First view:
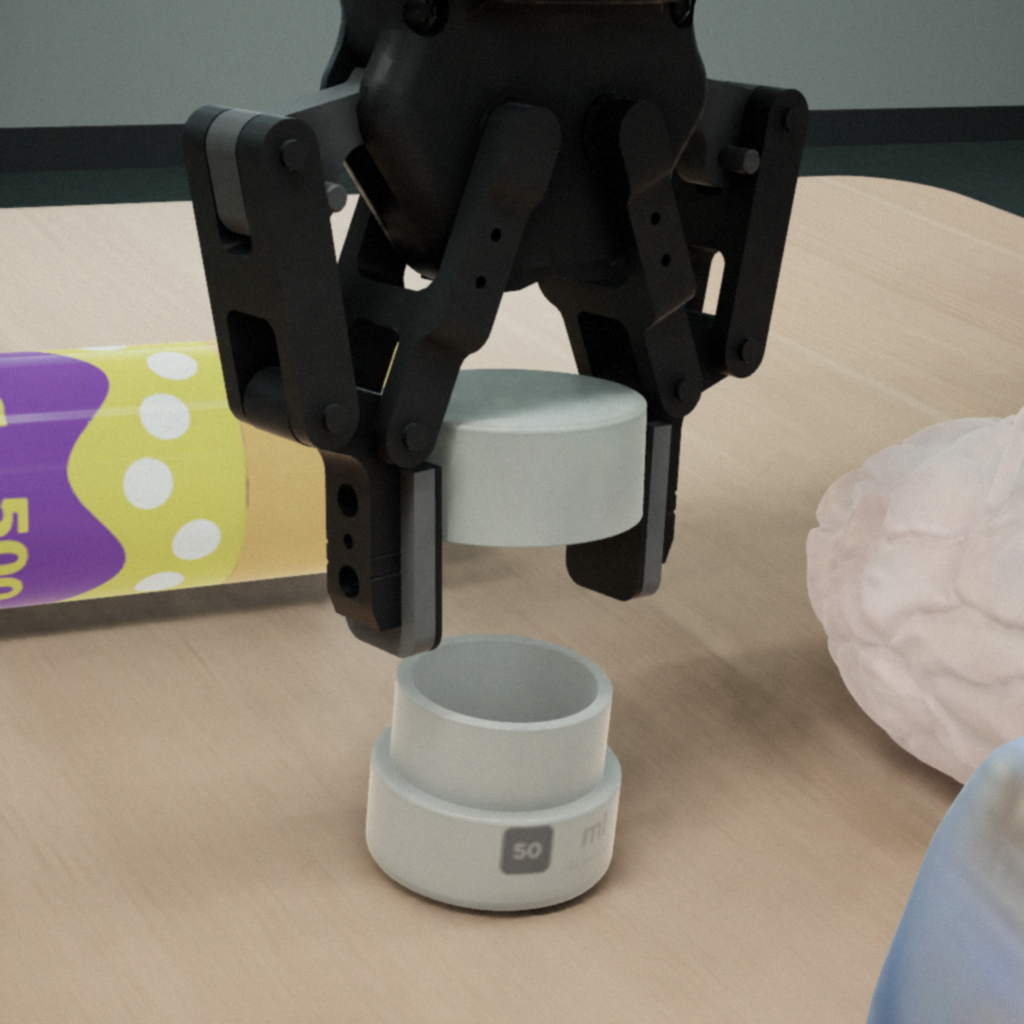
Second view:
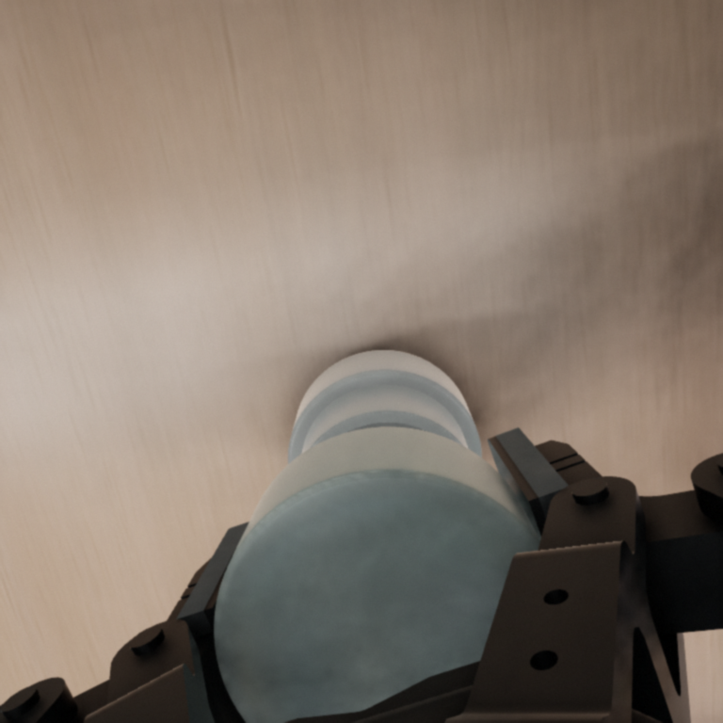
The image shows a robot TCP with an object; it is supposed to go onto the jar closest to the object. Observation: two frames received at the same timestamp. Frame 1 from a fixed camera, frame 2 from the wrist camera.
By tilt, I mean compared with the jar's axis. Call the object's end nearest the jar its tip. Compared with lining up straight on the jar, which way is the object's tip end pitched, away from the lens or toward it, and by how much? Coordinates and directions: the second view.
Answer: Away from the lens, 7°
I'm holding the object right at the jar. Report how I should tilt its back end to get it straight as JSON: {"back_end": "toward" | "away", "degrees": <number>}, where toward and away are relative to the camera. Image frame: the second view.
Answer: {"back_end": "away", "degrees": 7}
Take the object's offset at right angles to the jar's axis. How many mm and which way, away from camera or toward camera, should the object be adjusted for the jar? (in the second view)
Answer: 5 mm away from the camera.
